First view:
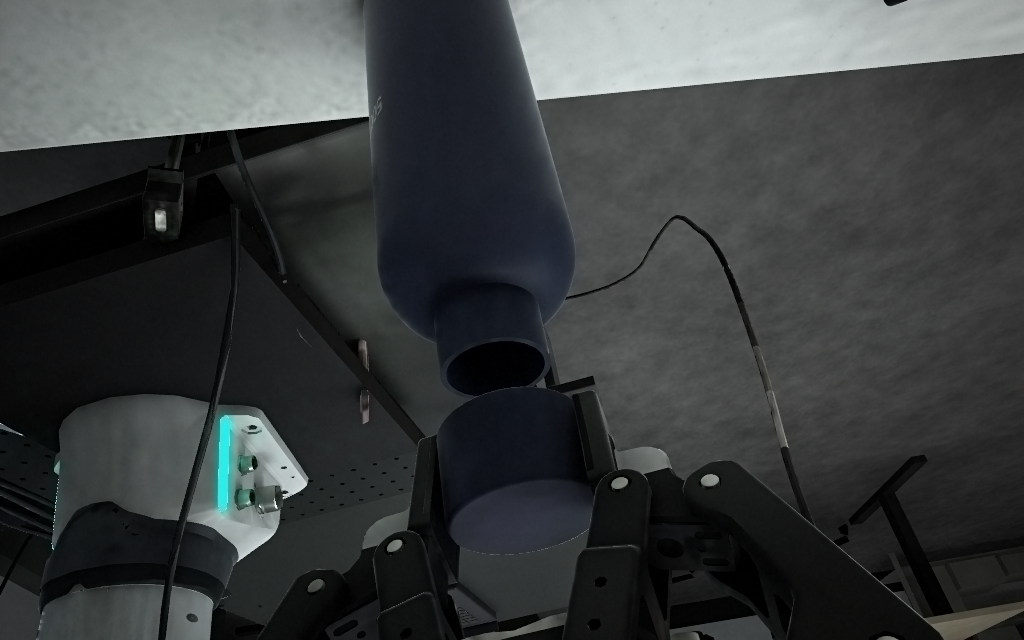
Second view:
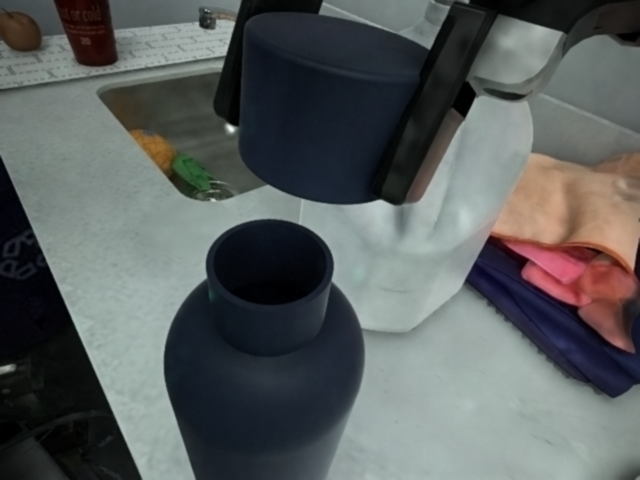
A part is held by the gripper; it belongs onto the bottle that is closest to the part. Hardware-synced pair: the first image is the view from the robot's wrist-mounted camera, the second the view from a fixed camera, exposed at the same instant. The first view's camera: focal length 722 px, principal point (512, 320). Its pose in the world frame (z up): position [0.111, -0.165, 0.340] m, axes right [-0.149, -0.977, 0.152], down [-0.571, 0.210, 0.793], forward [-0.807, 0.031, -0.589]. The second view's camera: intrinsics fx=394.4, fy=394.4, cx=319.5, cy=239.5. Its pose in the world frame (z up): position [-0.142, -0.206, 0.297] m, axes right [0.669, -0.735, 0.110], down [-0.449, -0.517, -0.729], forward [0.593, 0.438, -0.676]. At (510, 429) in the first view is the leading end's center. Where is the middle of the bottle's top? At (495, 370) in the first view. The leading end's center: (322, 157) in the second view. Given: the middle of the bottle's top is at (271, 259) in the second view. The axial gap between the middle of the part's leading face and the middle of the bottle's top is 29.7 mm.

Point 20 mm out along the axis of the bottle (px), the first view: (504, 424)
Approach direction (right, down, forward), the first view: [-0.15, -0.79, 0.59]
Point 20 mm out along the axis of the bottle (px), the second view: (273, 205)
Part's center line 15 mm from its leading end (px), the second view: (334, 100)
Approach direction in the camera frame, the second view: [-0.11, 0.73, 0.68]
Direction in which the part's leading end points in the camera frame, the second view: [-0.18, 0.75, 0.64]
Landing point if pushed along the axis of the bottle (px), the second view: (311, 241)
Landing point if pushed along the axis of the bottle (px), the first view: (495, 344)
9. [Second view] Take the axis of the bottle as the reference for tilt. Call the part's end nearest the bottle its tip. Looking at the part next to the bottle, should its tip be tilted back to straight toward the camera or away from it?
Its tip should be tilted back away from the camera.
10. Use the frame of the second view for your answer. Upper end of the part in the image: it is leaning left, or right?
right
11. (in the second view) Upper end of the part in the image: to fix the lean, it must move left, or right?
left
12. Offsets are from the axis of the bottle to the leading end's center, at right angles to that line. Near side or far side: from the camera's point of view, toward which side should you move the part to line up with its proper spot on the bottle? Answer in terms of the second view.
Near side
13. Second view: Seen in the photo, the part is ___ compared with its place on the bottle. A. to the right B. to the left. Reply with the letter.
A
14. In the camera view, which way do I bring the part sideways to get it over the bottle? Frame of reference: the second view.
To the left
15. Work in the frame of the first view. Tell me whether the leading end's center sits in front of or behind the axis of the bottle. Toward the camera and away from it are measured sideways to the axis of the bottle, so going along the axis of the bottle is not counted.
In front
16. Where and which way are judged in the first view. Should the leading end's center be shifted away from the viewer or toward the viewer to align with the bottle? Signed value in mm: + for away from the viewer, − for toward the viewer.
+14.5
